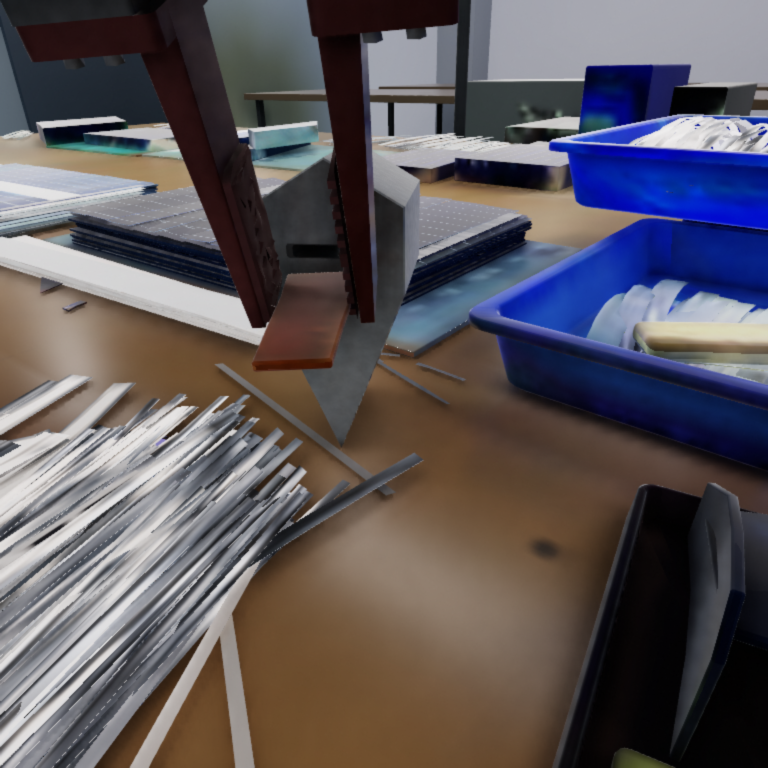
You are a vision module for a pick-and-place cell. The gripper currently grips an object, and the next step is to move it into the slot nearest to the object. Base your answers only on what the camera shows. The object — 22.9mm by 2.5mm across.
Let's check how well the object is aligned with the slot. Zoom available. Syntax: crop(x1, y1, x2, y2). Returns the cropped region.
crop(130, 190, 360, 420)
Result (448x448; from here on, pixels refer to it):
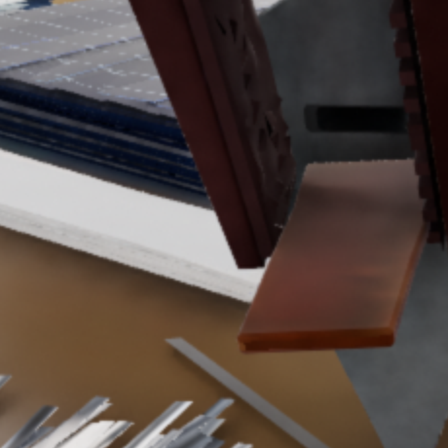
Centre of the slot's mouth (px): (387, 119)
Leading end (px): (375, 166)
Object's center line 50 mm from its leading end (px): (333, 290)
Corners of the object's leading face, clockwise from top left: (306, 162), (444, 156), (445, 171), (308, 177)
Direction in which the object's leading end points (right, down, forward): [0.02, -0.48, 0.88]
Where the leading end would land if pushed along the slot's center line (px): (385, 154)
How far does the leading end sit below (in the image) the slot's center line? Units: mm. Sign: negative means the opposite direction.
6.0
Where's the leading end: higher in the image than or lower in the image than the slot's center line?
Lower
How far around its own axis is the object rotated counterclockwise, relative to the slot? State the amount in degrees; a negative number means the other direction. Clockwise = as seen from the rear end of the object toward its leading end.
2
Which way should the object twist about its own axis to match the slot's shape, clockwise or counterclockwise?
Clockwise
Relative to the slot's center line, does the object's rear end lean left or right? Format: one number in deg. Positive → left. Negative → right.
-7
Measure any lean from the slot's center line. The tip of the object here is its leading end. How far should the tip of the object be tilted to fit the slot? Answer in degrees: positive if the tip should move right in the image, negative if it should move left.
+7°
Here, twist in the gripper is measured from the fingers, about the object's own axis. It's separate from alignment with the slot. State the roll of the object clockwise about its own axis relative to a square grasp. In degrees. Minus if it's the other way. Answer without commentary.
1
